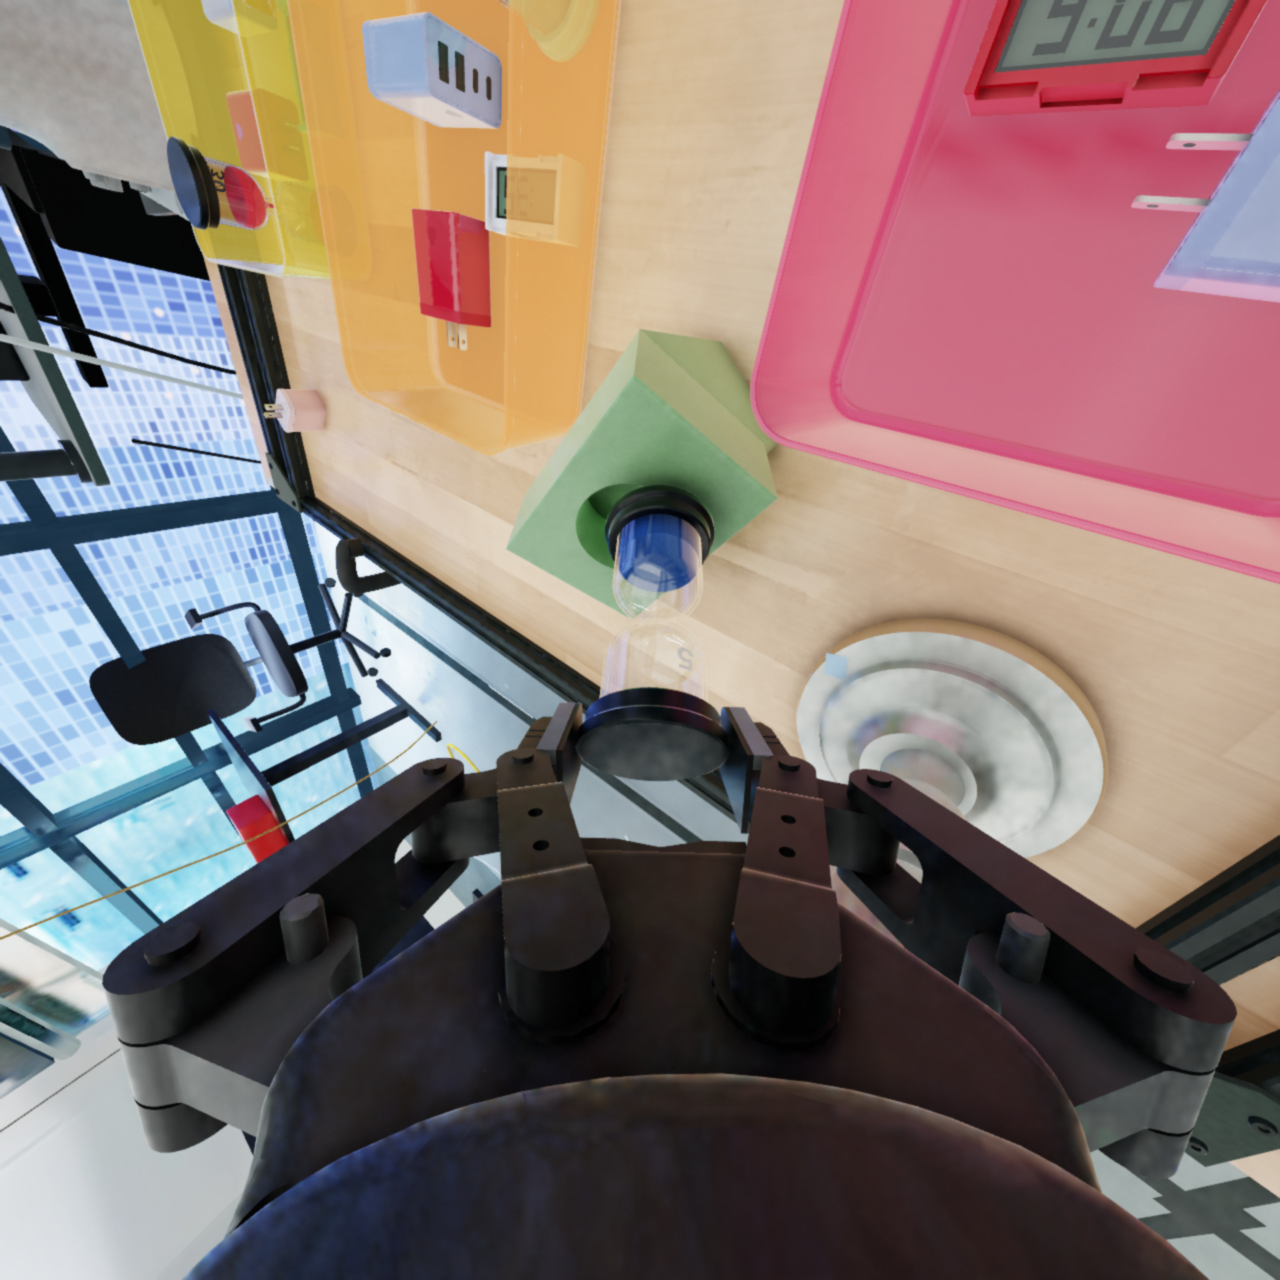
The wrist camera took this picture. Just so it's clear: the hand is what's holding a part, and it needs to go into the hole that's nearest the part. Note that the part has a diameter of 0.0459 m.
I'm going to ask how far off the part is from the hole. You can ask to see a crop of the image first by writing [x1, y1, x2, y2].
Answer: [420, 380, 920, 880]
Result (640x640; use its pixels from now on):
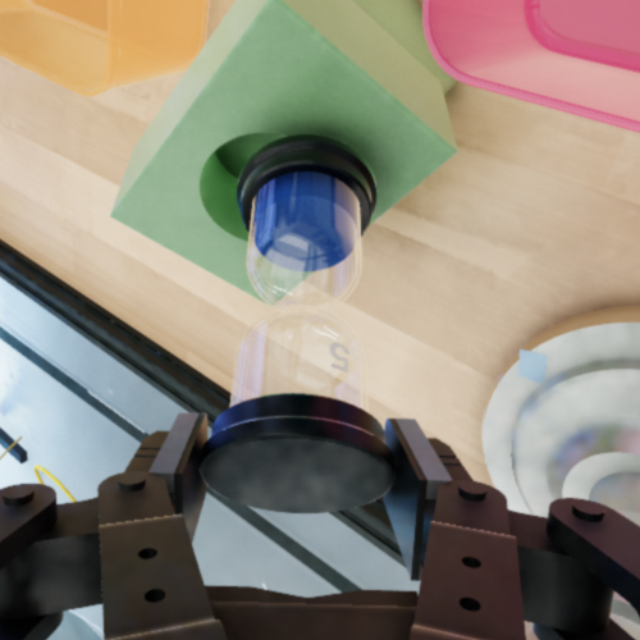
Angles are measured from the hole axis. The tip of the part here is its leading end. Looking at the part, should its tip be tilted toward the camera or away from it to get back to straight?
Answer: away
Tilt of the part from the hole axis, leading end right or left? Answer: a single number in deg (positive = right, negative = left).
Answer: 0
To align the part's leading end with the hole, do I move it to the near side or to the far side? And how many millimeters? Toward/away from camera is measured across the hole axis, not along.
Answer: 8.2 mm to the far side
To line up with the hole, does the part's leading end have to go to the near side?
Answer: no
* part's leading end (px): (306, 191)
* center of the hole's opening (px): (267, 193)
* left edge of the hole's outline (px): (199, 189)
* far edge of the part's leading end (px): (301, 240)
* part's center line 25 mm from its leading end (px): (304, 245)
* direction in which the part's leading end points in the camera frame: [0.05, -0.81, 0.59]
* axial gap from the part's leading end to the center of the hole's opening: 8.5 mm
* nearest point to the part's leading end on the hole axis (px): (265, 208)
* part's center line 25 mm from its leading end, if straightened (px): (305, 241)
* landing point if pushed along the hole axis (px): (306, 176)
